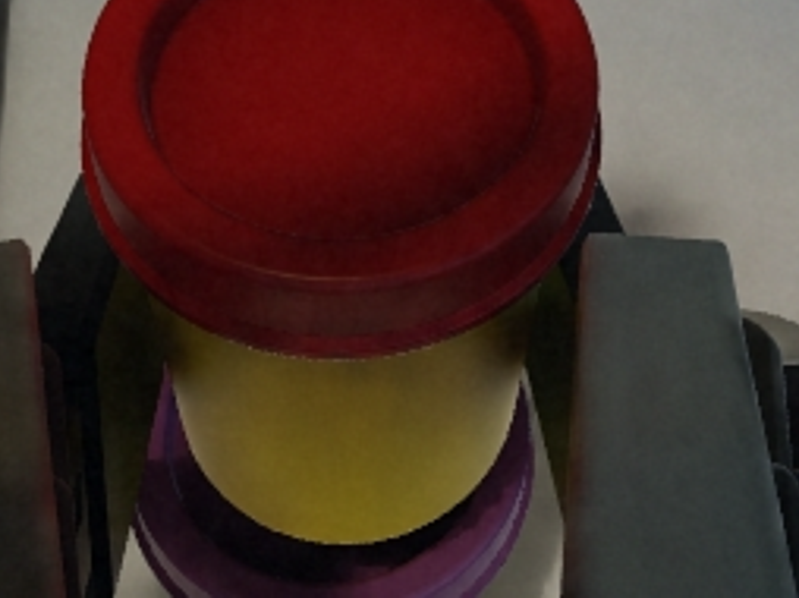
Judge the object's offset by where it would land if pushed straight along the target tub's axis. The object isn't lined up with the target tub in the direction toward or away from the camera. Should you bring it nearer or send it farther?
Farther
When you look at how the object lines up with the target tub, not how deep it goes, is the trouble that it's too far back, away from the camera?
No
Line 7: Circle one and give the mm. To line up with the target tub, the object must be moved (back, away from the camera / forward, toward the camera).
Back, away from the camera, 3.3 mm
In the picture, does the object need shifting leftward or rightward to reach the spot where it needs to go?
It needs shifting leftward.
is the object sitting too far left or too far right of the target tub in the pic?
too far right
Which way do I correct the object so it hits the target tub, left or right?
left
